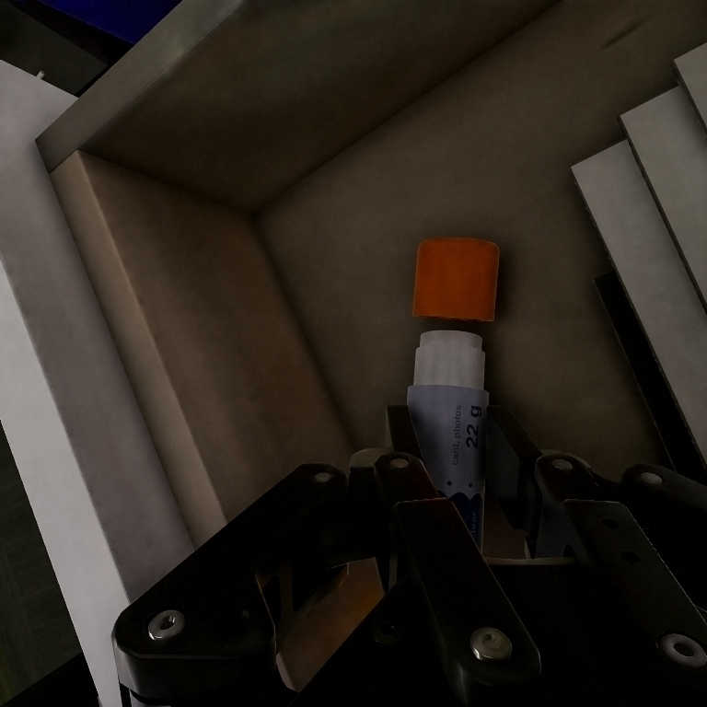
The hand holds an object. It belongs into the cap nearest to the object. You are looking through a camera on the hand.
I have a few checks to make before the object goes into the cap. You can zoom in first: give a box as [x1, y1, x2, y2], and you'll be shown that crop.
[300, 280, 570, 550]
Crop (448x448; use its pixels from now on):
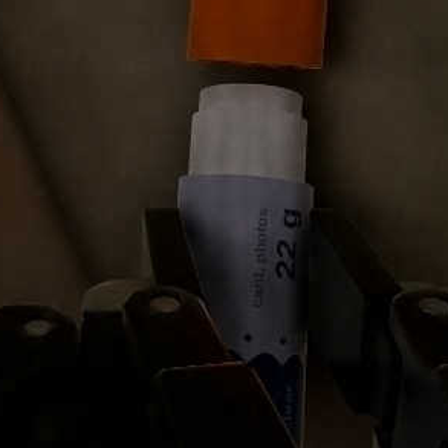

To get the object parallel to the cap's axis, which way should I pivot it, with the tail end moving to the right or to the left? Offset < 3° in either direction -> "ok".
ok

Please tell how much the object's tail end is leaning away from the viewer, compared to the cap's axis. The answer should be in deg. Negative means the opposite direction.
-14.4
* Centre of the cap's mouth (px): (253, 64)
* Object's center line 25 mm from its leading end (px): (243, 217)
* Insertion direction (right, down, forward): [0.07, -1.00, -0.06]
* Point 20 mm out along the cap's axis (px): (244, 162)
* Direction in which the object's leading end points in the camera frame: [0.09, -0.98, 0.19]
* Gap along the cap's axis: 6.6 mm
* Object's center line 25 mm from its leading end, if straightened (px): (240, 216)
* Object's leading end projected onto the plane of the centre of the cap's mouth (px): (253, 64)
